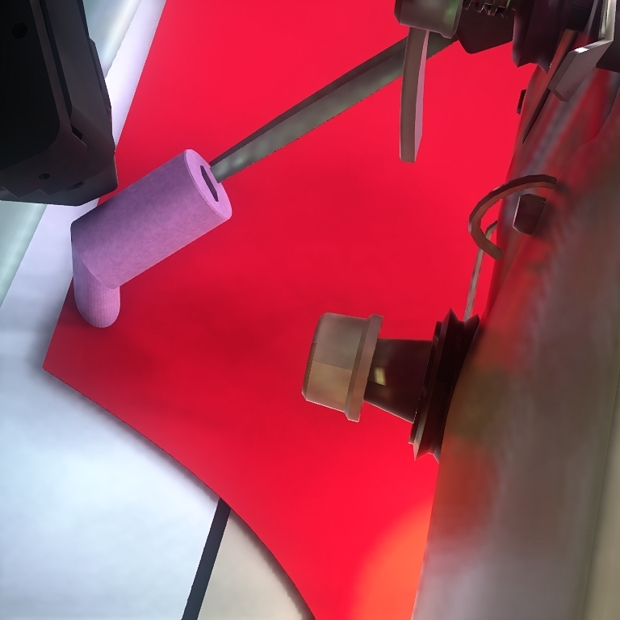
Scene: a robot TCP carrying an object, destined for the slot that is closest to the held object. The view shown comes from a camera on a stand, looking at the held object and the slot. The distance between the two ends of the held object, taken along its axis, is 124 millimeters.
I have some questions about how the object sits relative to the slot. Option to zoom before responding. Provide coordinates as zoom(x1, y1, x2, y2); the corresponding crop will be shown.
zoom(150, 90, 300, 240)
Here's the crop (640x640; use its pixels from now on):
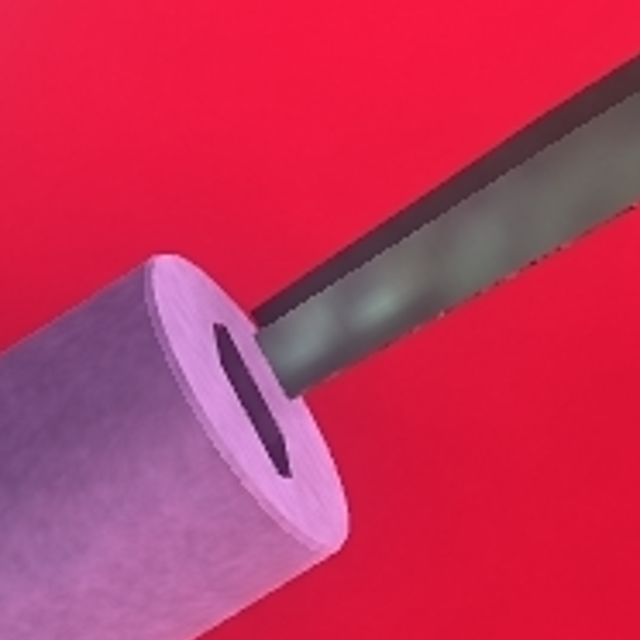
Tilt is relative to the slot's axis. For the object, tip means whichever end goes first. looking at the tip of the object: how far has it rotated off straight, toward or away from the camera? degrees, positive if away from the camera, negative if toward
-8°
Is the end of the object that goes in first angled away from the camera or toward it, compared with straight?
toward
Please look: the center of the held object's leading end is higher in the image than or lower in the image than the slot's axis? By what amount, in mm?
1.8 mm higher
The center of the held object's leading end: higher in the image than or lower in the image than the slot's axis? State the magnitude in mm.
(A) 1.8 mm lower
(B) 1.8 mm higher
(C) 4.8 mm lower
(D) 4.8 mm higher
B
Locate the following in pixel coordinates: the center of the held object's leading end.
(266, 358)
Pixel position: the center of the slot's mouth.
(251, 400)
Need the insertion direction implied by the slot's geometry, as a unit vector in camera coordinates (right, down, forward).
[-0.83, 0.49, 0.25]
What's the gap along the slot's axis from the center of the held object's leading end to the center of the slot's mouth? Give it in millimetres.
1.9 mm
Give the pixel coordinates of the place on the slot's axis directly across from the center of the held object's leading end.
(275, 385)
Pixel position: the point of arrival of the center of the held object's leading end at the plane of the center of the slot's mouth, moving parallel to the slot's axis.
(242, 373)
